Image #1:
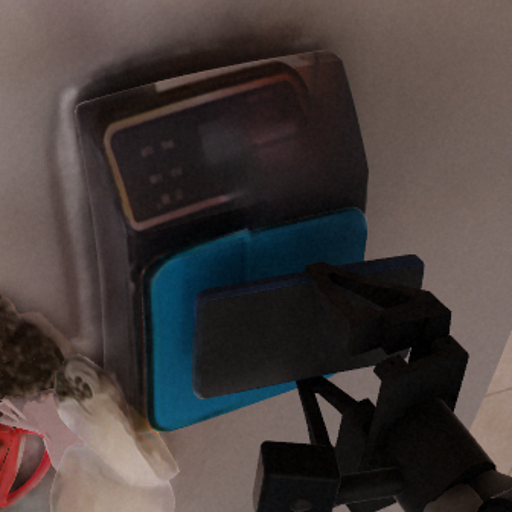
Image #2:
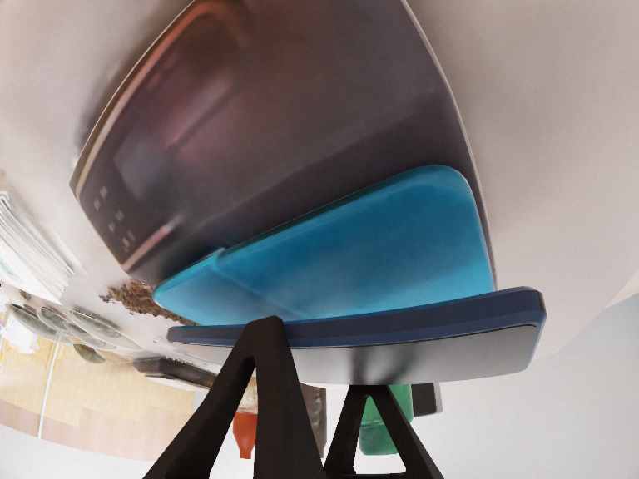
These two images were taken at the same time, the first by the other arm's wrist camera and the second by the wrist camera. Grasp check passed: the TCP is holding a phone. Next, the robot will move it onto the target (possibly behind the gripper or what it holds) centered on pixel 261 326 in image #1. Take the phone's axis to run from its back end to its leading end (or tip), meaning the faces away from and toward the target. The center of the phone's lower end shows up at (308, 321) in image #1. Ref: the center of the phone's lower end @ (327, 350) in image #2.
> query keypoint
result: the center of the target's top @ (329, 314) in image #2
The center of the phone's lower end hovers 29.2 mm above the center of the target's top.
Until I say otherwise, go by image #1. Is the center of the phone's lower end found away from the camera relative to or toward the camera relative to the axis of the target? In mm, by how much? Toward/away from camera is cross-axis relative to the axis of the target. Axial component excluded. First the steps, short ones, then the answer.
Image #1: leading end at (308, 321), target at (261, 326)
Image #2: leading end at (327, 350), target at (329, 314)
Let g be the gap along the axis, d the offset away from image #1's camera, and s the offset downward in image #1
s ≈ -25.9 mm
In image #1 it looks 17.6 mm out along the axis: 0.81 g + 0.59 d + 0.02 s = 17.6
In image #2 it looks -0.7 mm across the axis (right is positive): 0.95 d - 0.31 s = -0.7
Solving: g = 29.1 mm, d = -9.2 mm
Final answer: toward, 9.2 mm
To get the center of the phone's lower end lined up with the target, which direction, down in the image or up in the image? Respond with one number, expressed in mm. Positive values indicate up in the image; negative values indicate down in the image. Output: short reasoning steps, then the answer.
Leading end at (308, 321), target at (261, 326)
Gap along the axis ≈ 29.2 mm
Pushed straight on, it lands at (281, 291)
Its miss has a component of 38.0 px up in the image
Scale that way ≈ 1.47 px/mm
Offset = 38.0 / 1.47 = 25.9 mm
Final answer: -25.9
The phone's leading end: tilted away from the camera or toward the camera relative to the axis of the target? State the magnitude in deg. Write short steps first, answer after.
If it were straight, the phone would be seen about 56° from end-on
It's seen about 48° from end-on
Its back end leans 56 - 48 = 8° toward the camera, so its leading end points away from the camera
Final answer: away, 8°
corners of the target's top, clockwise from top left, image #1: (146, 269), (372, 203), (345, 373), (147, 441)
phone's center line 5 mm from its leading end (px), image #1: (312, 326)
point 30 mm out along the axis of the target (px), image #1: (288, 357)
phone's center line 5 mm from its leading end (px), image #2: (326, 361)
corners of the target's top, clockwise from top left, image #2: (144, 299), (457, 154), (496, 309), (288, 358)
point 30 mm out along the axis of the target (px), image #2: (329, 365)
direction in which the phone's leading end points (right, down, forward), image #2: [0.14, -0.80, 0.58]
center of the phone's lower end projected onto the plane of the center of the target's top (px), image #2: (327, 292)
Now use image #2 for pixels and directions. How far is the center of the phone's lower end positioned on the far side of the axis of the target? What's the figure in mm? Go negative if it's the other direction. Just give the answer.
-27.5
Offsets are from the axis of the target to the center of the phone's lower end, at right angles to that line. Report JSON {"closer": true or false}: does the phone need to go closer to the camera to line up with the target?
{"closer": false}
